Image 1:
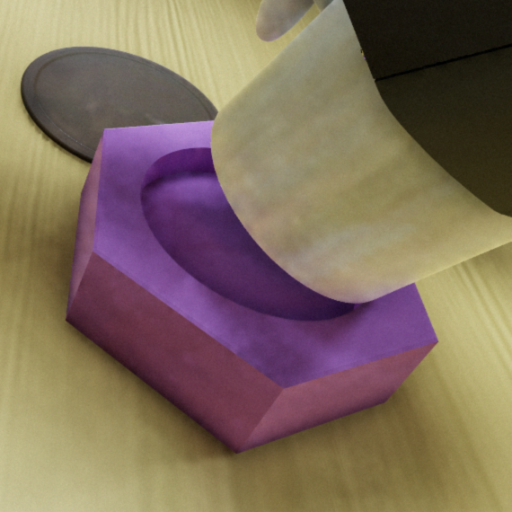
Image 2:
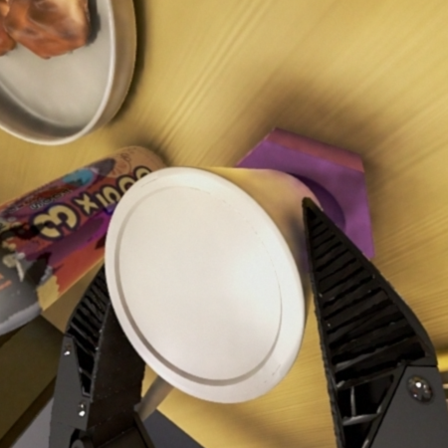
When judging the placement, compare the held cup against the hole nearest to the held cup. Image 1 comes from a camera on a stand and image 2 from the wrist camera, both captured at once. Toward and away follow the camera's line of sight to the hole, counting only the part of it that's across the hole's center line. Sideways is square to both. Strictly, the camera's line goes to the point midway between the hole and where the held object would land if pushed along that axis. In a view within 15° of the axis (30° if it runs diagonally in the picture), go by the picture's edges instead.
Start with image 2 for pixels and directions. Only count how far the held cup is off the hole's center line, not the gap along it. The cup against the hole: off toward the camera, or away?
toward the camera
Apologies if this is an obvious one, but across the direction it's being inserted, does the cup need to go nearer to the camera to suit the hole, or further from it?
further
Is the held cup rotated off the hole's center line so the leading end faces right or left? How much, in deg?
11 degrees right
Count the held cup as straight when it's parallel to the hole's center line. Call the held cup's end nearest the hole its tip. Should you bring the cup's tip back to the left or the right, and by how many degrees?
The left, 11°
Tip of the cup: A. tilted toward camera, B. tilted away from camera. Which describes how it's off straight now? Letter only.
B
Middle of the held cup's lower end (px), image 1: (300, 195)
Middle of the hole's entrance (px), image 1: (255, 223)
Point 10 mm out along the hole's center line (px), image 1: (267, 202)
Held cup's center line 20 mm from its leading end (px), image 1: (347, 164)
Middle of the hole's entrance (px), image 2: (286, 222)
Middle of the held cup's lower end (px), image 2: (268, 225)
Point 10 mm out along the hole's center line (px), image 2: (284, 230)
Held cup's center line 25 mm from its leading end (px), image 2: (255, 235)
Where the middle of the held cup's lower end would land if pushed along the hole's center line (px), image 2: (272, 214)
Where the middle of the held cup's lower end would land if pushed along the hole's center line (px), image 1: (284, 223)
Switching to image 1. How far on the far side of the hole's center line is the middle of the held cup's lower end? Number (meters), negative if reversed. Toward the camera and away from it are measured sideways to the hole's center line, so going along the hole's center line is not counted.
0.008
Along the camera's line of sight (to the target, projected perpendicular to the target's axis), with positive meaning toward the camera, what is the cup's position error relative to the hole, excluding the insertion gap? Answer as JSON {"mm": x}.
{"mm": -8}
